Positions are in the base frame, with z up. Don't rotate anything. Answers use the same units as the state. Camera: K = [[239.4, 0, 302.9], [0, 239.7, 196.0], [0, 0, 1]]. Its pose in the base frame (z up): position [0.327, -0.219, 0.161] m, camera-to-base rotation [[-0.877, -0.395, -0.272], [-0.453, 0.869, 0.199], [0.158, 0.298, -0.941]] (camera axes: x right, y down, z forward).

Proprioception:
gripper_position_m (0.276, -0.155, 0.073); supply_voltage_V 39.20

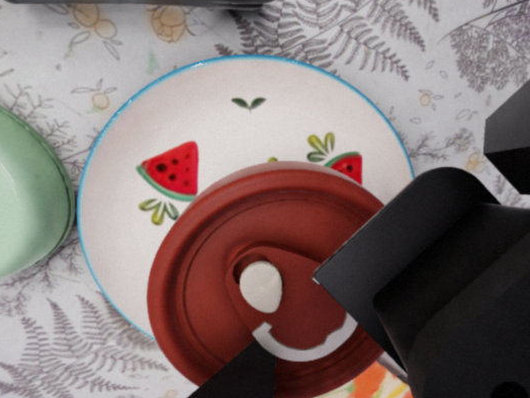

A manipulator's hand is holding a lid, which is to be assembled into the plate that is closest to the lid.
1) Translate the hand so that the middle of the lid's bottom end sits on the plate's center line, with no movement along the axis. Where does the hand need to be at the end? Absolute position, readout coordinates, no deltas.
(0.287, -0.154, 0.073)
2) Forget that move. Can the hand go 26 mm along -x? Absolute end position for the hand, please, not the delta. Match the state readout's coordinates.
(0.250, -0.155, 0.073)
